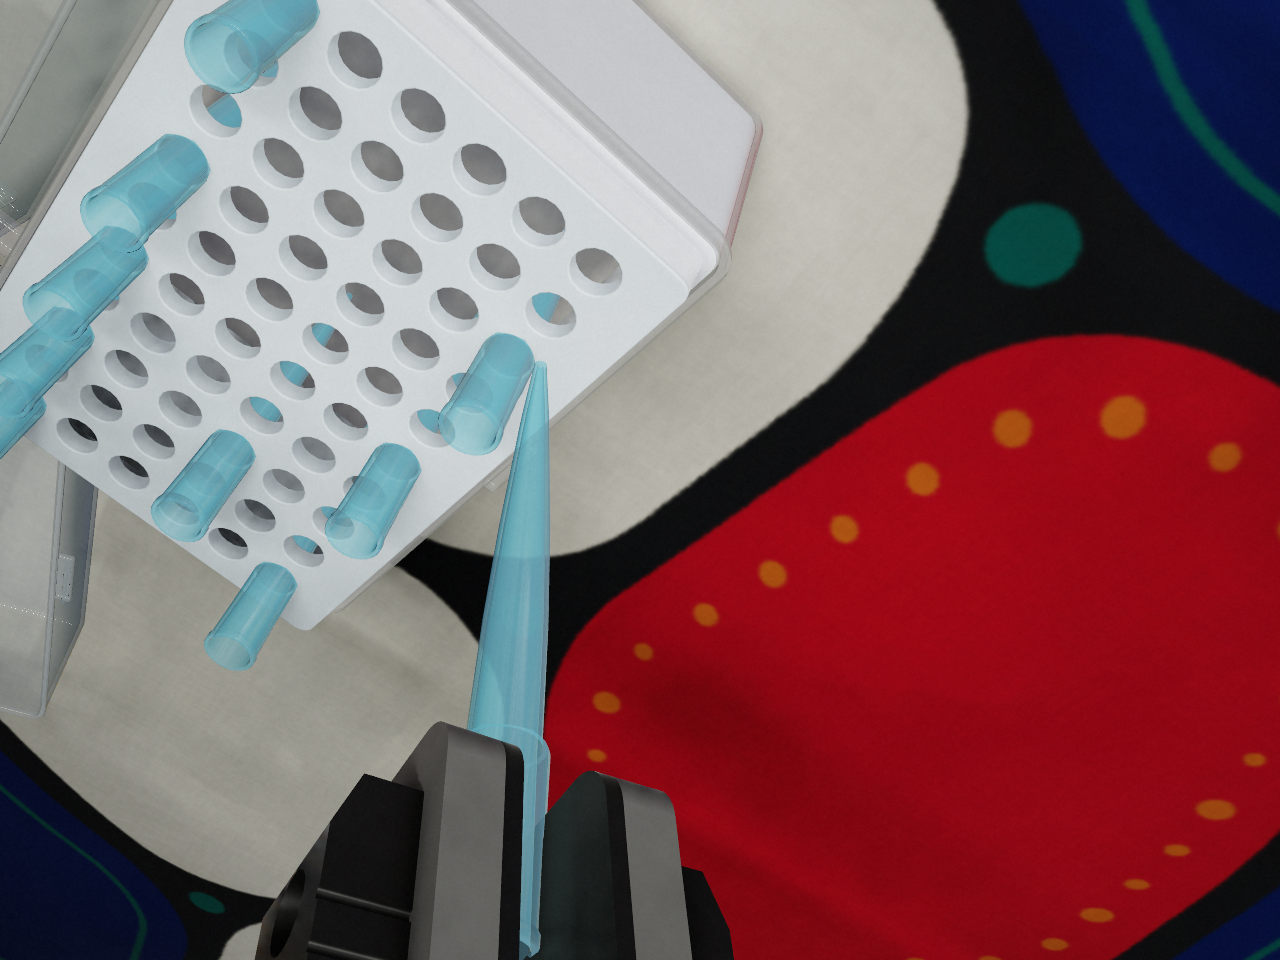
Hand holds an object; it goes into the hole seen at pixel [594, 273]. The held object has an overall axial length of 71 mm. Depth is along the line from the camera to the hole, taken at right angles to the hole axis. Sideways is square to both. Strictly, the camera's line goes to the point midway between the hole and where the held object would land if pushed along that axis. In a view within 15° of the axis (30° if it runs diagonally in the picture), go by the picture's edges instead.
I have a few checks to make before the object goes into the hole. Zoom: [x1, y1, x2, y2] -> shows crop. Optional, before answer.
[300, 140, 750, 590]
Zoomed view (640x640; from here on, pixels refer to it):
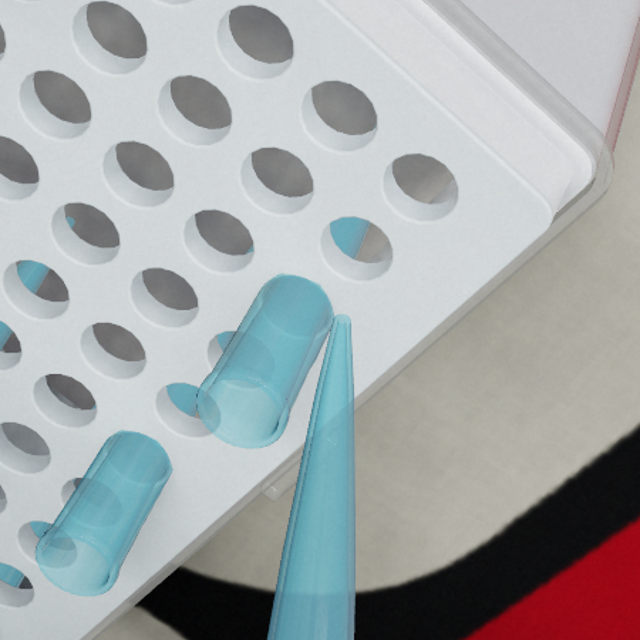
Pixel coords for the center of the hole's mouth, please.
(419, 189)
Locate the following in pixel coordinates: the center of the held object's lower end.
(342, 320)
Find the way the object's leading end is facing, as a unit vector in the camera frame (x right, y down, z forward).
[0.01, -0.74, 0.67]
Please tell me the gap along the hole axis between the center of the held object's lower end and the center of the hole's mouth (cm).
3.10 cm
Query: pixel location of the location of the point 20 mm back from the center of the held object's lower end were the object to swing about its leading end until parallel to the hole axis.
(271, 464)
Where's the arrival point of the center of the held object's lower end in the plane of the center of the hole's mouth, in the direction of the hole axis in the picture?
(427, 147)
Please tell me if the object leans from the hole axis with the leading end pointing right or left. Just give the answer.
left
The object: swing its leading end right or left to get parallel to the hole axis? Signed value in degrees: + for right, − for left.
14
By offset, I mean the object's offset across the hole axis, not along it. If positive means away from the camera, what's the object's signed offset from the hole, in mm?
-4.7 mm
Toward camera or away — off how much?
4.7 mm toward the camera.
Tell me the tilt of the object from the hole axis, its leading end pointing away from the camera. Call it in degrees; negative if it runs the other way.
-4
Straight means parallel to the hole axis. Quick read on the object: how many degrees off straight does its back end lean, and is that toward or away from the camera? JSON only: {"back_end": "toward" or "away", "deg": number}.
{"back_end": "away", "deg": 4}
